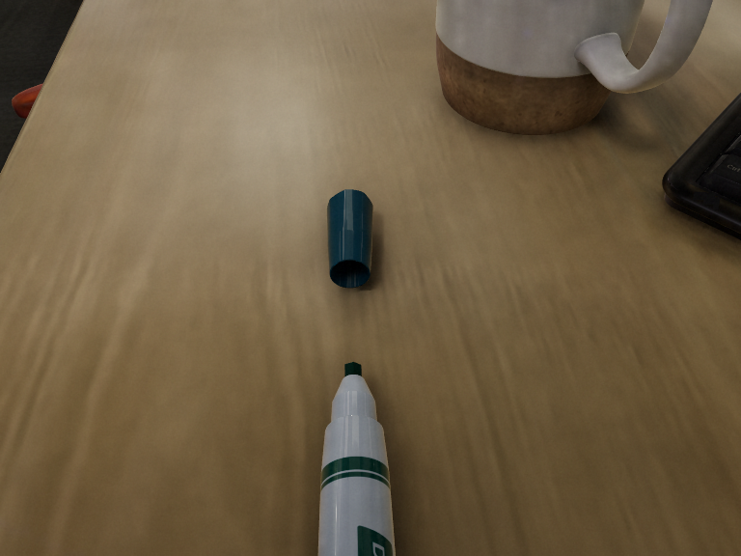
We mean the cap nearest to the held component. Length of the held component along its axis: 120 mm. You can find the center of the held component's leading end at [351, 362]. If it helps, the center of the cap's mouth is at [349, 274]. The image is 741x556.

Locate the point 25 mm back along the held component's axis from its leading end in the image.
[352, 435]
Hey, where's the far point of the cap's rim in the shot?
[349, 287]
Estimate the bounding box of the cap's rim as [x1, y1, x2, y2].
[330, 260, 369, 287]
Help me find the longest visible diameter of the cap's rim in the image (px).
38 px
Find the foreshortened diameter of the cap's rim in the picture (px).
27 px
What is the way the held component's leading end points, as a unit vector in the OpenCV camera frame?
[-0.03, -0.68, 0.73]
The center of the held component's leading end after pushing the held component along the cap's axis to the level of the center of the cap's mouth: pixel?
[351, 267]
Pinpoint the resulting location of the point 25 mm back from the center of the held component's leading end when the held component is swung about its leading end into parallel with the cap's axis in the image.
[351, 437]
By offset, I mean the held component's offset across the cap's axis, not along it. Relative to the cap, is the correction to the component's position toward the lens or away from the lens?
Away from the lens
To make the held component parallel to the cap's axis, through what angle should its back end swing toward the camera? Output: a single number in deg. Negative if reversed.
-3
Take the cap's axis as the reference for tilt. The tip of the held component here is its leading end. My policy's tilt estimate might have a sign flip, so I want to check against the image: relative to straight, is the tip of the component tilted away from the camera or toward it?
The tip is tilted away from the camera.
